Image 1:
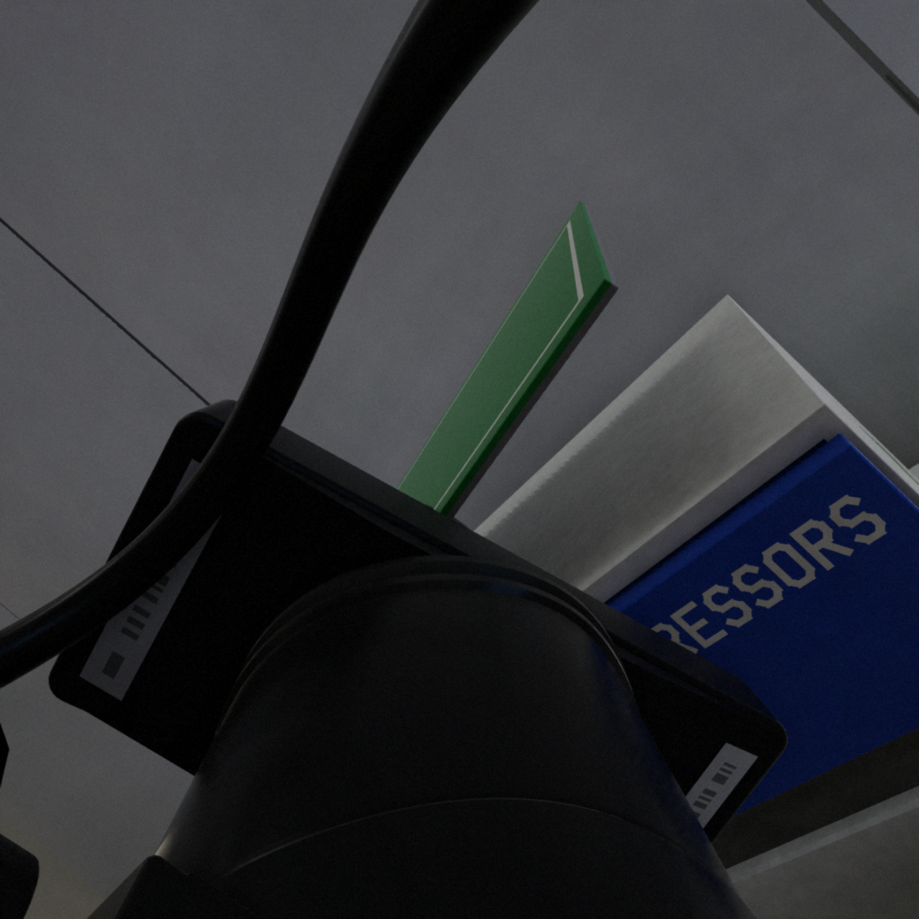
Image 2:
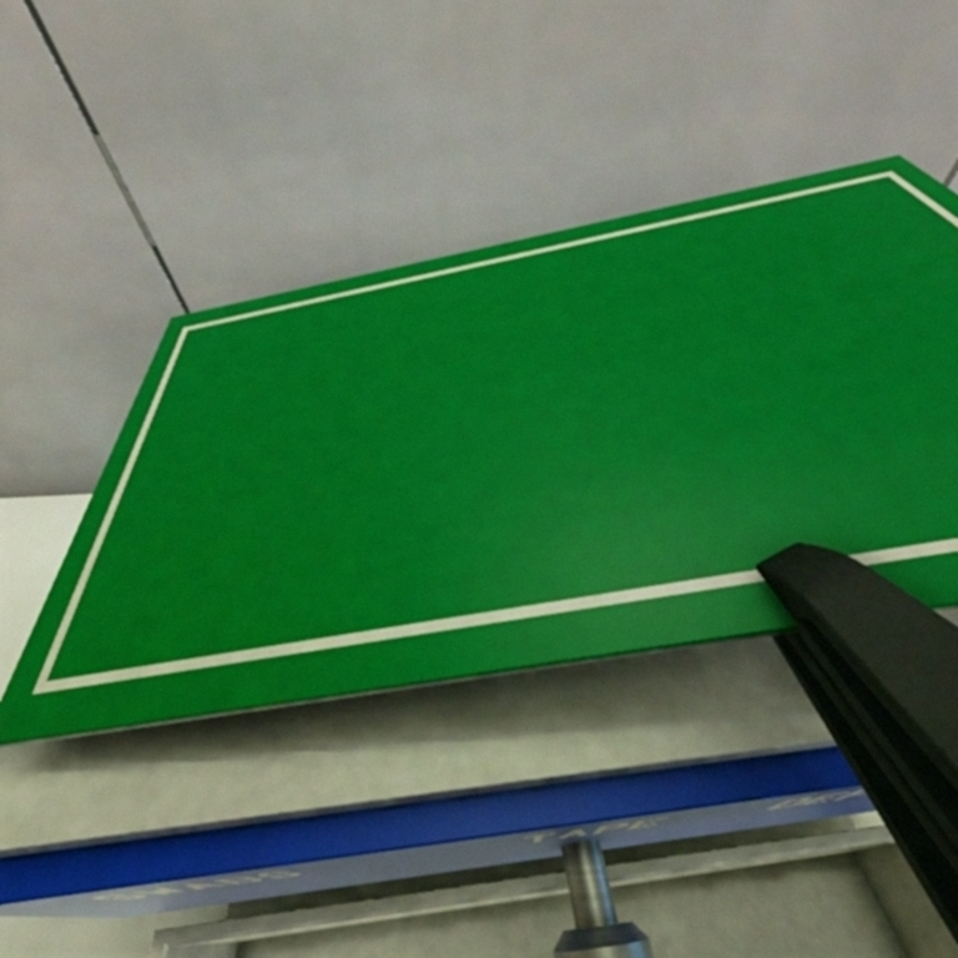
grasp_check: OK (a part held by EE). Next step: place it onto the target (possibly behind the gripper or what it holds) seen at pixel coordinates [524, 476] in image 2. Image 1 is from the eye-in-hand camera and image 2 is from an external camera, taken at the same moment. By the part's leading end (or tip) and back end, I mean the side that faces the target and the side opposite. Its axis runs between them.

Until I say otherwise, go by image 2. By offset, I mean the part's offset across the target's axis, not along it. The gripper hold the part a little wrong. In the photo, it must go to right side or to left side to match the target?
Left side
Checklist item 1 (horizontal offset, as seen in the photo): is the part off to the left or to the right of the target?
Right
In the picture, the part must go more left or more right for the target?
More left
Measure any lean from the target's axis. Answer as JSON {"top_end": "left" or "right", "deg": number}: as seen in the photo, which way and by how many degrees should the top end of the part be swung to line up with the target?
{"top_end": "right", "deg": 6}
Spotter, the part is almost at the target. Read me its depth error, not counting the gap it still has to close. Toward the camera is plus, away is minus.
+9.8 mm
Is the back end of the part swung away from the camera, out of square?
No
